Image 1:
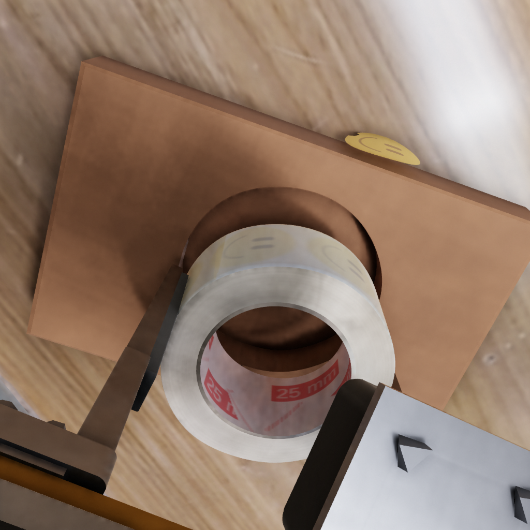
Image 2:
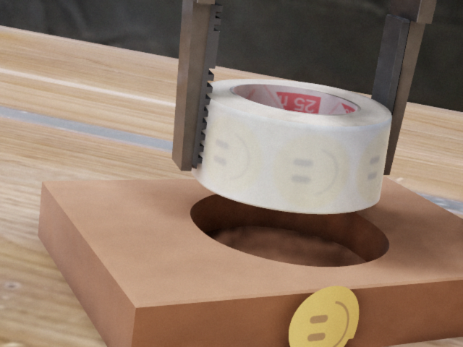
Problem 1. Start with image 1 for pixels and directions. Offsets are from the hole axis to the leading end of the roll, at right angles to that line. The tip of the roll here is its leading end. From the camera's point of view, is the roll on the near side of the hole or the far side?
The far side.

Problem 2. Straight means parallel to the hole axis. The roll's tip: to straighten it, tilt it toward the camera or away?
Away, by 2°.
